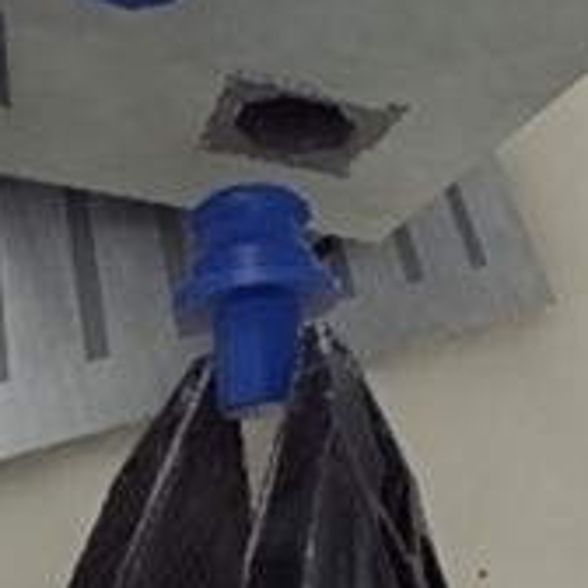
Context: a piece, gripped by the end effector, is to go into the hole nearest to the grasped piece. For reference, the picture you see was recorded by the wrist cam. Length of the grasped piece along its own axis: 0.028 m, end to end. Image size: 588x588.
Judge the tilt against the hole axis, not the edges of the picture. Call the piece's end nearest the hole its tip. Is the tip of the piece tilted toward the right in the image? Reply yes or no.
no
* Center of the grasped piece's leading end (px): (248, 204)
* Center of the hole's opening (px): (294, 130)
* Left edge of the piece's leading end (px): (190, 209)
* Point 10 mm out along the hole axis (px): (288, 188)
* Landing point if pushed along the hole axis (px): (259, 122)
